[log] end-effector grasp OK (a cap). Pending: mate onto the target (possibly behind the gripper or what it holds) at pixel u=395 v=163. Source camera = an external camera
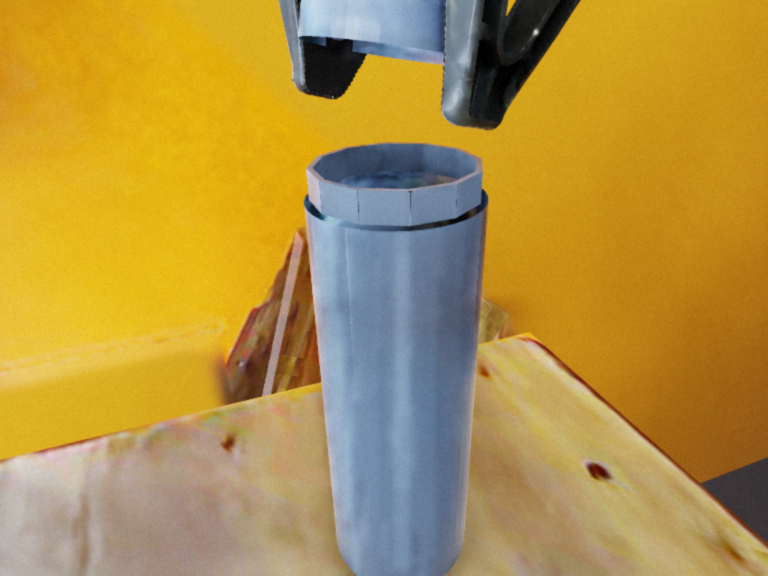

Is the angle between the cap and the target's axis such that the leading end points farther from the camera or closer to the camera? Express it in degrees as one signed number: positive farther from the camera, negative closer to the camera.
-9
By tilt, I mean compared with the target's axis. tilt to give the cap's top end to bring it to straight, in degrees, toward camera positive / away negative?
+9°
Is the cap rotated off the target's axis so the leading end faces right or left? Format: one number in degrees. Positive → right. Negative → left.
-9
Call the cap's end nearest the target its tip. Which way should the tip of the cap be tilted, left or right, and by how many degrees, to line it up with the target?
Right, 9 degrees
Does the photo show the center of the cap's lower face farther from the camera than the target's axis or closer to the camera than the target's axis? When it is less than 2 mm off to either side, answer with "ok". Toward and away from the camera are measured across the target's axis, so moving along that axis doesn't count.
farther
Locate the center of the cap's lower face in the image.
(399, 54)
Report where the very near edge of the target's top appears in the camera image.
(395, 191)
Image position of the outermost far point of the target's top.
(395, 142)
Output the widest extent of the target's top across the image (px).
176 px
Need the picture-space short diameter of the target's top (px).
49 px
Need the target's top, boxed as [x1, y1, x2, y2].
[307, 142, 482, 190]
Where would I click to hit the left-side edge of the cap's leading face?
(299, 38)
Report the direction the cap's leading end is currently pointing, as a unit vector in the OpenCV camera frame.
[-0.14, 0.93, 0.34]
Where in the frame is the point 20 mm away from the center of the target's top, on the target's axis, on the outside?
(394, 74)
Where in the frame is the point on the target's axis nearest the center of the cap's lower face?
(393, 55)
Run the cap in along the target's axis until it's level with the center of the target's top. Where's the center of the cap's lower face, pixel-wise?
(400, 159)
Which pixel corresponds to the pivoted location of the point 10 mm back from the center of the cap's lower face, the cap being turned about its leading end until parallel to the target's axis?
(399, 3)
